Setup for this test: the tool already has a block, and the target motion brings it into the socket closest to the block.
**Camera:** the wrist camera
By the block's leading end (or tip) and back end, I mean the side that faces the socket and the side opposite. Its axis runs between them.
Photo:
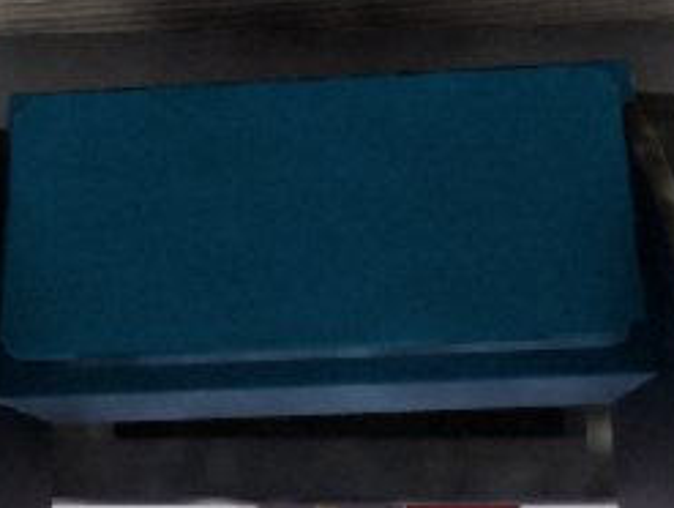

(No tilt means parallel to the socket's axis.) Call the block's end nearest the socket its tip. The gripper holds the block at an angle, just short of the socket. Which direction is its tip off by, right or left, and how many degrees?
Right, 2 degrees

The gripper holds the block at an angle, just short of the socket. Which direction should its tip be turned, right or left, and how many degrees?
Left, 2 degrees

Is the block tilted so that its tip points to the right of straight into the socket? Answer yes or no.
yes

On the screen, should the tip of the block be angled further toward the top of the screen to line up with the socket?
Yes

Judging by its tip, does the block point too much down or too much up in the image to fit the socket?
down

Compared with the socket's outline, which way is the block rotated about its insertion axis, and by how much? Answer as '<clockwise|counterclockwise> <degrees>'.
counterclockwise 2

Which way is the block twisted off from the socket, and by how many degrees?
Counterclockwise, 2°
